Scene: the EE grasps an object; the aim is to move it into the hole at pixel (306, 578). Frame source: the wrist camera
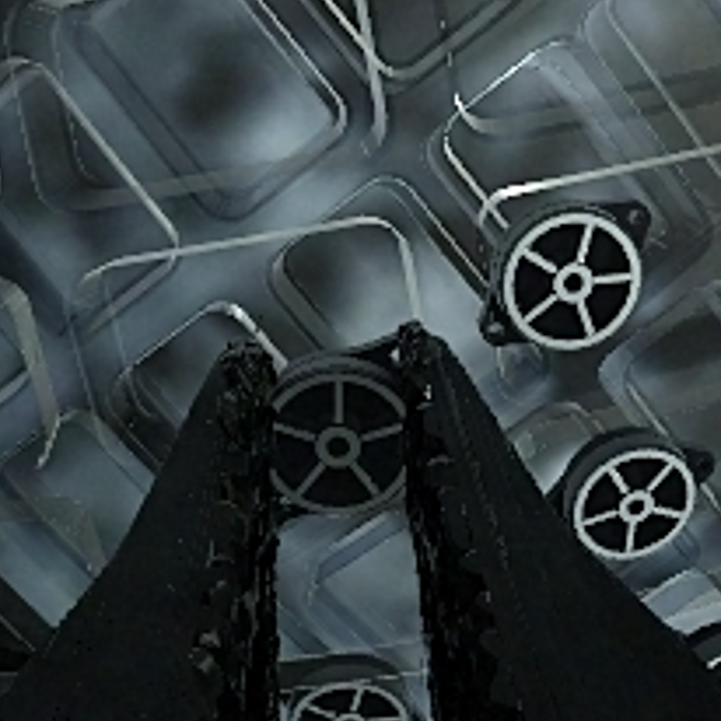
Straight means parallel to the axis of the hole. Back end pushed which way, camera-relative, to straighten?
Away from the camera.
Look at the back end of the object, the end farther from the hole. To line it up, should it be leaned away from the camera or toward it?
Away
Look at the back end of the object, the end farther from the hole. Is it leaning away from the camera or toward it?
Toward it
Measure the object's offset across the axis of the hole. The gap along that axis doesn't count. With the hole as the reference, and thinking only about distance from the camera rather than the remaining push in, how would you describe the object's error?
Closer to the camera than the target
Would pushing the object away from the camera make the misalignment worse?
No
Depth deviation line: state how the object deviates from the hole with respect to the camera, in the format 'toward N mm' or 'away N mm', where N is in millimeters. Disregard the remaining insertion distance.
toward 25.2 mm
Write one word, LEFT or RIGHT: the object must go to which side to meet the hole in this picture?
LEFT
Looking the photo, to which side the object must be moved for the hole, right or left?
Left
